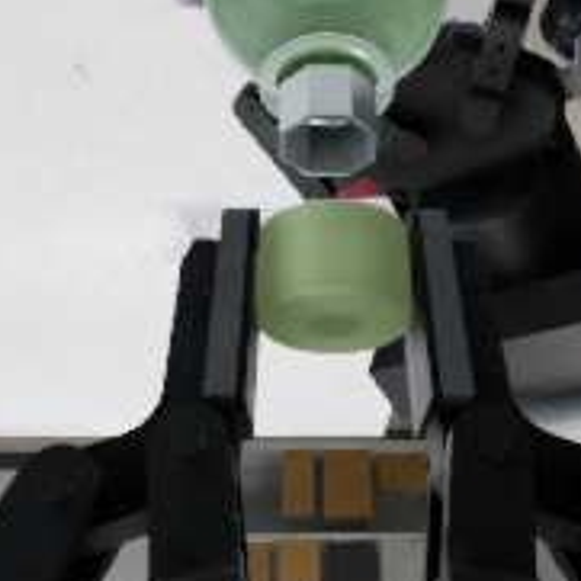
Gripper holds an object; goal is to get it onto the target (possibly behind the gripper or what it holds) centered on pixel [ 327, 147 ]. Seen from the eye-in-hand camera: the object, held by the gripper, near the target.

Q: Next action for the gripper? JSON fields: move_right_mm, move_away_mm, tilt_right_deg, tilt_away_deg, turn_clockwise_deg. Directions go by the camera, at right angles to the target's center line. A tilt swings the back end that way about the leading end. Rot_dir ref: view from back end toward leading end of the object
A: {"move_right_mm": -0.8, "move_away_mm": 6.7, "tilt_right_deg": 0, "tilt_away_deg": 0, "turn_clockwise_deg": 0}
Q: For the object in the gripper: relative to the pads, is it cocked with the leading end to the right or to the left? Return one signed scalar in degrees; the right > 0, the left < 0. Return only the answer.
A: 0
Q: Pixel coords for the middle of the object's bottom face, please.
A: (333, 240)
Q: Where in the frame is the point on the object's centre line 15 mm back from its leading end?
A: (334, 311)
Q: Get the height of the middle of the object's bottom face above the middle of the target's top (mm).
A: 28.6 mm
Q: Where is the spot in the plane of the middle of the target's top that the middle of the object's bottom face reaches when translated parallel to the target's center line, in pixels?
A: (331, 128)
